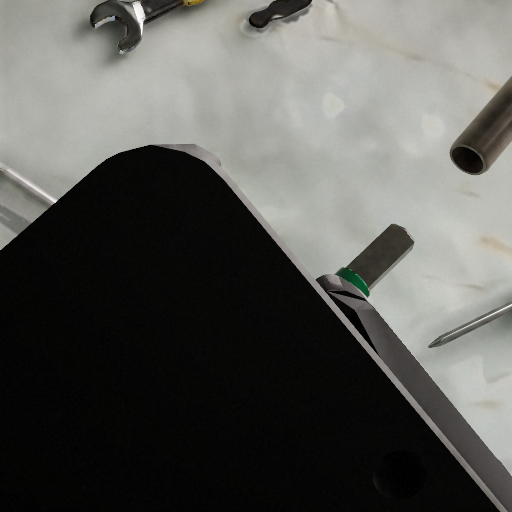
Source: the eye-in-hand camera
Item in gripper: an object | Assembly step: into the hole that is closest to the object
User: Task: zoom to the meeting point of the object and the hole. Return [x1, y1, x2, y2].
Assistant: [300, 120, 490, 310]
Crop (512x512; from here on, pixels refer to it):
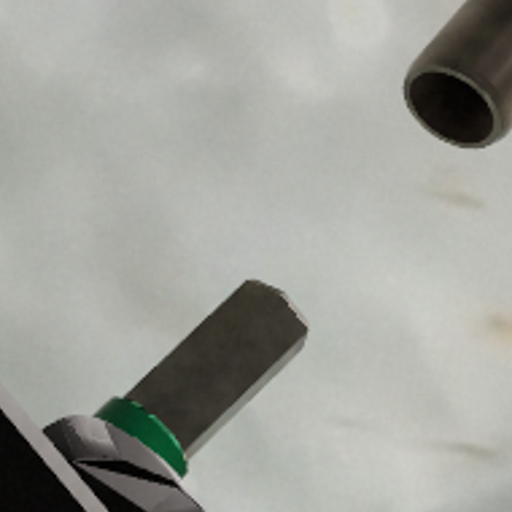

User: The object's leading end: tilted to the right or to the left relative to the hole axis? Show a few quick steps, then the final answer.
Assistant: Leading end at (279, 309)
10 mm back along its center line: (211, 375)
If it were straight, that would be at (219, 380)
The difference has a component of 9.7 px to the left
At about 10.36 px/mm, that's 9.7 / 10.36 = 0.9 mm
Its rear end leans asin(0.9 / 10) = 5° that way, so its leading end points to the right
Final answer: right

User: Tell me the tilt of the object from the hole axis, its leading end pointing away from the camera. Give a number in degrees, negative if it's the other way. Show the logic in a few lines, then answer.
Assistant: Leading end at (279, 309)
10 mm back along its center line: (211, 375)
If it were straight, that would be at (219, 380)
The difference has a component of 2.7 px further from the camera
At about 4.22 px/mm, that's 2.7 / 4.22 = 0.6 mm
Its rear end leans asin(0.6 / 10) = 3° that way, so its leading end points nearer to the camera
Final answer: -3

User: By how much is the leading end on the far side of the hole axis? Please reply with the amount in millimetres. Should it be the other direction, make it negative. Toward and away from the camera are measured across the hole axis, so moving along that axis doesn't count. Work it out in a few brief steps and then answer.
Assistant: Leading end at (279, 309), hole at (451, 107)
Gap along the axis ≈ 31.1 mm
Pushed straight in, it lands at (452, 105)
Its miss has a component of 3.0 px nearer to the camera
Scale that way ≈ 5.94 px/mm
Offset = 3.0 / 5.94 = 0.5 mm
Final answer: -0.5
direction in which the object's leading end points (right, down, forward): [0.73, -0.66, 0.21]
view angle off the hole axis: 54°
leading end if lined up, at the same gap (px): (278, 311)
